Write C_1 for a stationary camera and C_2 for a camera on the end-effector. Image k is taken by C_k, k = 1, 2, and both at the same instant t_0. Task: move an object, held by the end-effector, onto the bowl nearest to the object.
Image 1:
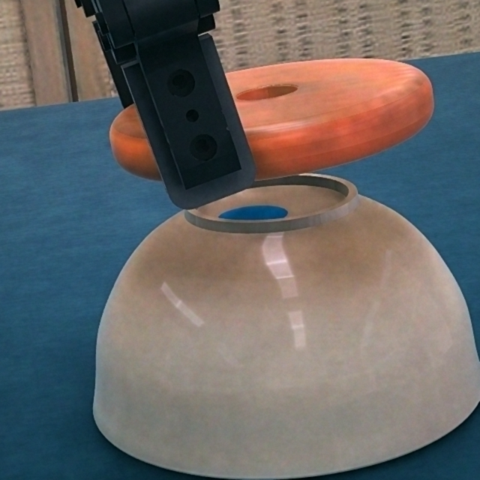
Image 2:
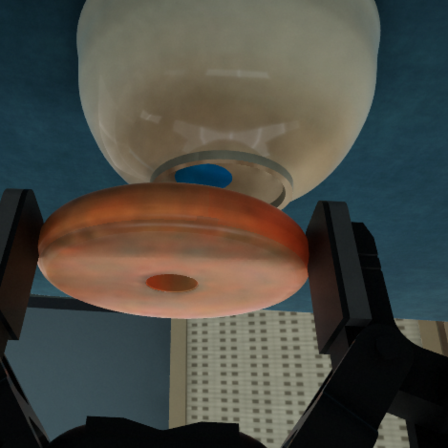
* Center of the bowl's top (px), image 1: (270,196)
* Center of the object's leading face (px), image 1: (274,140)
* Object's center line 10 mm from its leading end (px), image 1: (269,105)
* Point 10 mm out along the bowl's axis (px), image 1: (267,163)
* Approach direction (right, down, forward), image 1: [0.09, 0.95, 0.30]
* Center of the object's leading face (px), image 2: (173,245)
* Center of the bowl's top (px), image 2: (220,195)
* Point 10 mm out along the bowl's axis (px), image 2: (219,221)
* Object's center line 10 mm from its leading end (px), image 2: (172,273)
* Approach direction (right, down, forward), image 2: [0.06, -0.91, 0.41]
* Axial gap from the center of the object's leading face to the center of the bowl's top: 2.0 cm
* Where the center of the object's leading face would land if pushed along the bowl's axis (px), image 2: (177,192)
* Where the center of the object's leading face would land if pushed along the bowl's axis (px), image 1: (280,210)
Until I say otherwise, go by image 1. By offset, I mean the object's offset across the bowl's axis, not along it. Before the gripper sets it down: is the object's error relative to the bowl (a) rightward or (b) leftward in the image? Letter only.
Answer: a
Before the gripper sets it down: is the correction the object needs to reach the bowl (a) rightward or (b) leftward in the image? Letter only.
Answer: b
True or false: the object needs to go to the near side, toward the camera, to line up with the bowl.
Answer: False
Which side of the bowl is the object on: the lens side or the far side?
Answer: the lens side
